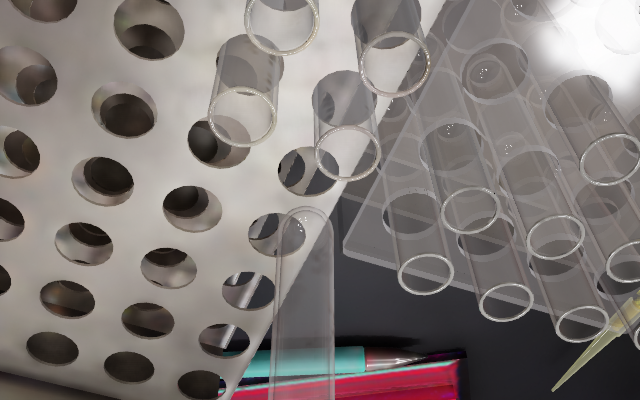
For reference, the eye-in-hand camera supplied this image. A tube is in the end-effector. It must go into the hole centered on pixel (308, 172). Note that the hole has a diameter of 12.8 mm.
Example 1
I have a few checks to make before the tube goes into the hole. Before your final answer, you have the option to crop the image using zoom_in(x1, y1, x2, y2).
zoom_in(110, 60, 450, 400)
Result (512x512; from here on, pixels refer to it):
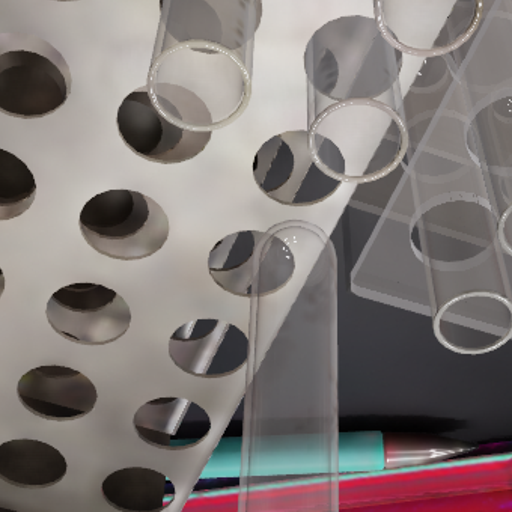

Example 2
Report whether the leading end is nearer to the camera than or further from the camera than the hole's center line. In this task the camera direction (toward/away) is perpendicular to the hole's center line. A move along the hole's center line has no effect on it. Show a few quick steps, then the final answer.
Leading end at x=295, y=230, hole at x=298, y=169
Gap along the axis ≈ 2.1 mm
Pushed straight in, it lands at x=295, y=221
Its miss has a component of 52.0 px further from the camera
Scale that way ≈ 5.75 px/mm
Offset = 52.0 / 5.75 = 9.0 mm
=> Further

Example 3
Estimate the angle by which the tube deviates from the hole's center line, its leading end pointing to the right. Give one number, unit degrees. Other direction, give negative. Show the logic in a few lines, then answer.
Leading end at x=295, y=230
30 mm back along its center line: x=290, y=411
If it were straight, that would be at x=296, y=384
The difference has a component of 6.3 px to the left
At about 8.24 px/mm, that's 6.3 / 8.24 = 0.8 mm
Its back end leans asin(0.8 / 30) = 2° that way, so its leading end points to the right
=> +2

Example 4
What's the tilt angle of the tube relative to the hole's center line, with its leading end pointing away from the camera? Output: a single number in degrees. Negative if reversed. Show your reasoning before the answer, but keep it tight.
If it were straight, the tube would be seen about 38° from end-on
It's seen about 48° from end-on
Its back end leans 48 - 38 = 10° further from the camera, so its leading end points nearer to the camera
=> -10

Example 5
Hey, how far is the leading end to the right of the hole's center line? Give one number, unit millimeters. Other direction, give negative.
-0.5

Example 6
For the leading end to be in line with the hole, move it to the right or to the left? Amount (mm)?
0.5 mm right
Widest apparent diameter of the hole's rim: 93 px
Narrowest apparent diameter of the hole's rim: 76 px
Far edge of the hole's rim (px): x=299, y=206
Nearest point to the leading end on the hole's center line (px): x=299, y=177
